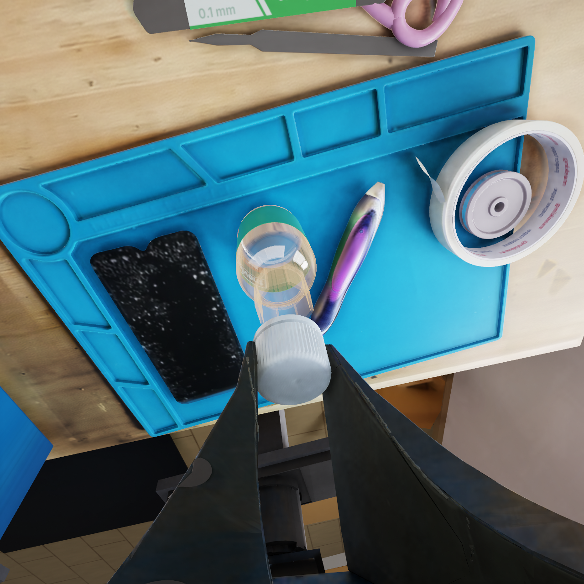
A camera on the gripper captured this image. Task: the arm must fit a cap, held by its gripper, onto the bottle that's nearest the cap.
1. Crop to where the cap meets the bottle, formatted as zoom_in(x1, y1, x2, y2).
zoom_in(200, 230, 360, 390)
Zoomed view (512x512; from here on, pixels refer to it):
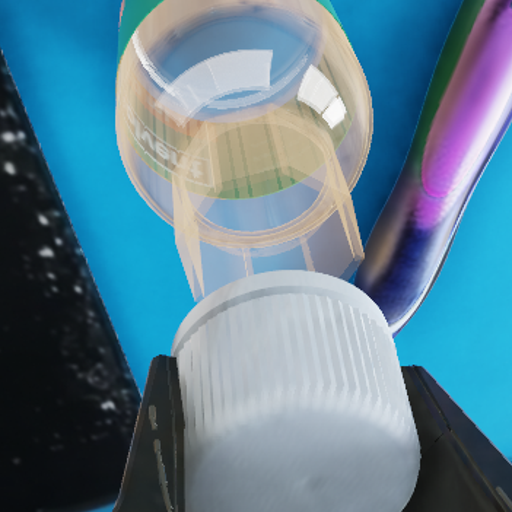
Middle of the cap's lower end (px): [281, 357]
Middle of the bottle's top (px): [271, 250]
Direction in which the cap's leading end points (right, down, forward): [-0.11, -0.56, 0.82]
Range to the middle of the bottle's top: 14.2 cm
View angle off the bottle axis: 33°
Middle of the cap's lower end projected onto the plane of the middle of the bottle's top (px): [278, 340]

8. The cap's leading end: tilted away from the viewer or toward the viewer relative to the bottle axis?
Toward

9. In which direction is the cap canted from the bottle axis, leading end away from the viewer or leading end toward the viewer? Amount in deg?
5° toward

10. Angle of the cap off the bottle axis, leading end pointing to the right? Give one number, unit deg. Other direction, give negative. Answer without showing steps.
2

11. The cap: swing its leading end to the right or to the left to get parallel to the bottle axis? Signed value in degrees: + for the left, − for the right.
2

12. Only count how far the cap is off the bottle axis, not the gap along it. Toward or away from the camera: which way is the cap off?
Away from the camera

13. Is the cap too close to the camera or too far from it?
Too far
